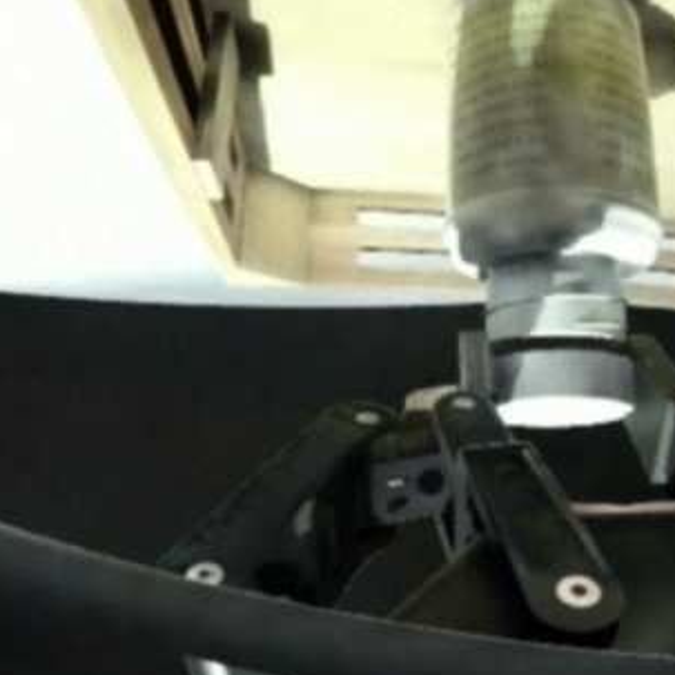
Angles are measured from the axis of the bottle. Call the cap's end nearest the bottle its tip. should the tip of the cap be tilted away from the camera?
no
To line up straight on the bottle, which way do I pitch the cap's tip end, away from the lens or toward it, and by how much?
Toward the lens, 8°
